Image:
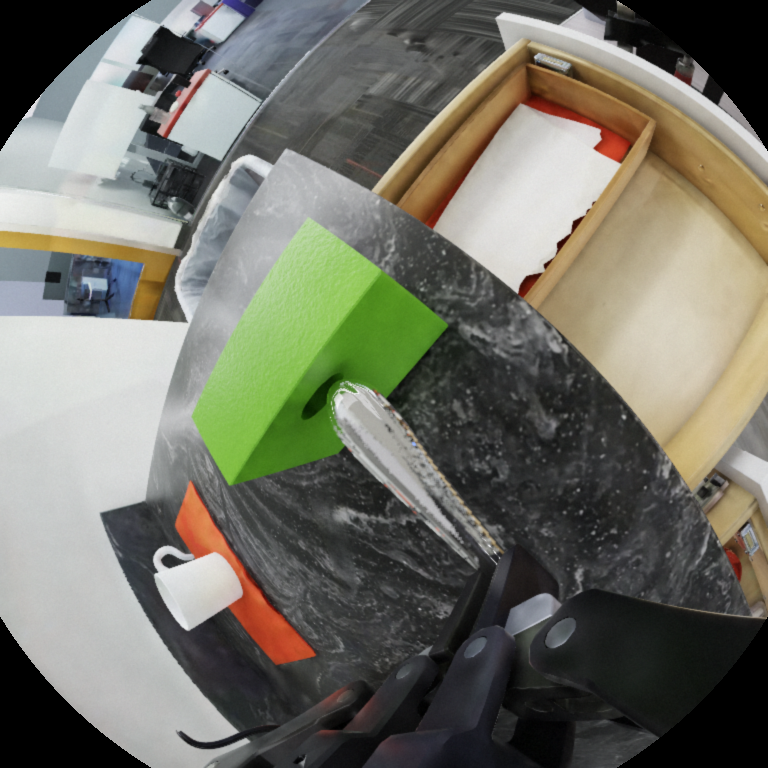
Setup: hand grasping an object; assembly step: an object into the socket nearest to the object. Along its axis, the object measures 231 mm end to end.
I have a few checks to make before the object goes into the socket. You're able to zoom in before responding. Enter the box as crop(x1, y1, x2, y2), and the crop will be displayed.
crop(240, 300, 500, 560)
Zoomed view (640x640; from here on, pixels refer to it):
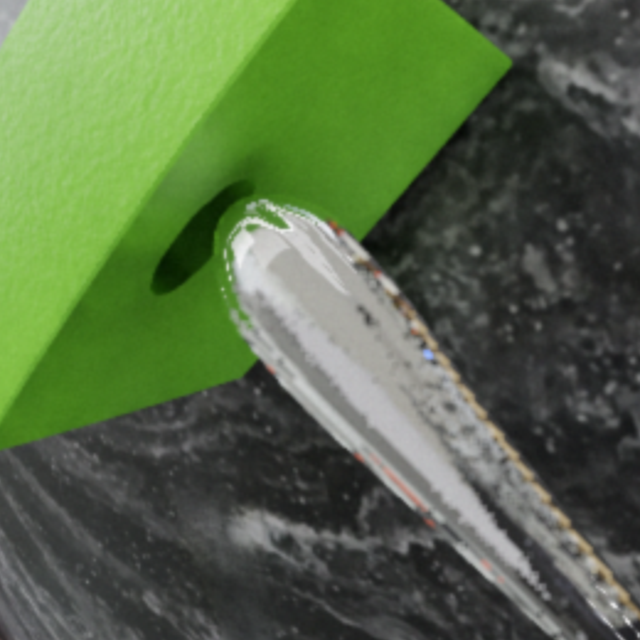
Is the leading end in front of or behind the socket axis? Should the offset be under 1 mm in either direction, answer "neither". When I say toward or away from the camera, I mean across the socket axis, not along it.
In front
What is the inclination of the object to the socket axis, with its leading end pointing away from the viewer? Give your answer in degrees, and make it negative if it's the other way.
1
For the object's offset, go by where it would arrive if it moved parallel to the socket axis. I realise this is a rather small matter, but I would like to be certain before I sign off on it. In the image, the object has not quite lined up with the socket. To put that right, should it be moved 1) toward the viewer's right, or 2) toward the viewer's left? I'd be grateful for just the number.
2
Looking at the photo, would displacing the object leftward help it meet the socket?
Yes
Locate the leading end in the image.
(229, 211)
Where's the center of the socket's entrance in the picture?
(201, 239)
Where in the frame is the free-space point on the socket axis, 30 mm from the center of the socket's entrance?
(331, 388)
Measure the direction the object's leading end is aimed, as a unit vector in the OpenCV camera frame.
[-0.66, -0.68, 0.34]
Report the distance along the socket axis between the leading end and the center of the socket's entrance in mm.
2.8 mm
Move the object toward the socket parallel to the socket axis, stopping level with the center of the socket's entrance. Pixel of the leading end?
(218, 197)
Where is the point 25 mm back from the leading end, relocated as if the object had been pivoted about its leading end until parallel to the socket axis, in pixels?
(346, 341)
